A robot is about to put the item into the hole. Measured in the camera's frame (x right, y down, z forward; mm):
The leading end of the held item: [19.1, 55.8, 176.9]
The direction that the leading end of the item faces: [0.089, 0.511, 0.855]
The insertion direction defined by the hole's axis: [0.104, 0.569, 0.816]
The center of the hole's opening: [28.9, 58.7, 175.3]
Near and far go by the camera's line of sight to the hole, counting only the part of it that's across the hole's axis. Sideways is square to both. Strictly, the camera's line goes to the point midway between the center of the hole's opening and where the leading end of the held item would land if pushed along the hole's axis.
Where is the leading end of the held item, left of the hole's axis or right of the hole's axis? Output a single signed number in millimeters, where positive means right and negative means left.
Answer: -10
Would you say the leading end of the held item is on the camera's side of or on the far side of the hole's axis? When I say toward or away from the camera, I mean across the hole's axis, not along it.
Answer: far side
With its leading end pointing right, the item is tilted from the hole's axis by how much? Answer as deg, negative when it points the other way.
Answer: -1.2
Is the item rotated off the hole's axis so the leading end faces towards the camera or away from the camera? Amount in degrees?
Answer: 3.9° away
